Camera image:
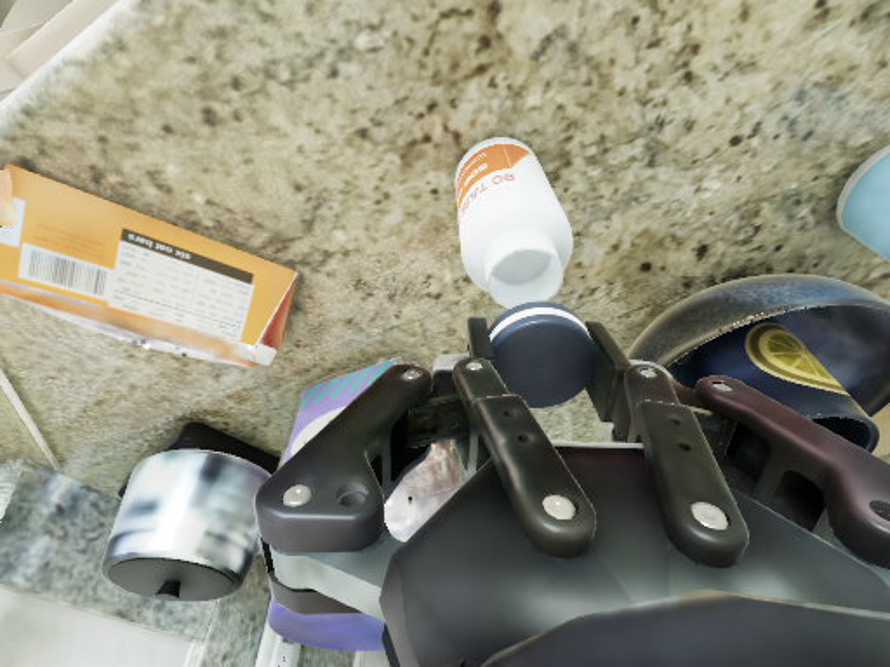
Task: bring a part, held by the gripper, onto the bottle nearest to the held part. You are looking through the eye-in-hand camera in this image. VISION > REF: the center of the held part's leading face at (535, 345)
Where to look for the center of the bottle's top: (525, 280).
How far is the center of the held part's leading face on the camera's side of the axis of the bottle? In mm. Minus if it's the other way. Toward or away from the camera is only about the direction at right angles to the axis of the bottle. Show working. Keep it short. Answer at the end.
Leading end at (535, 345), bottle at (525, 280)
Gap along the axis ≈ 28.5 mm
Pushed straight on, it lands at (523, 300)
Its miss has a component of 18.9 px further from the camera
Scale that way ≈ 1.86 px/mm
Offset = 18.9 / 1.86 = 10.2 mm
Final answer: -10.2

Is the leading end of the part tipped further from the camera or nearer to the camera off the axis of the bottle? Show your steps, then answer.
If it were straight, the part would be seen about 45° from end-on
It's seen about 35° from end-on
Its back end leans 45 - 35 = 10° nearer to the camera, so its leading end points further from the camera
Final answer: further

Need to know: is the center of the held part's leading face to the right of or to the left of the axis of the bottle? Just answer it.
left
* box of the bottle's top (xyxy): [487, 247, 563, 309]
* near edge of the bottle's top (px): (517, 249)
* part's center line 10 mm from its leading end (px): (539, 361)
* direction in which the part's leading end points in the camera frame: [0.03, -0.54, 0.84]
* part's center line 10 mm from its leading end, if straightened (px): (540, 364)
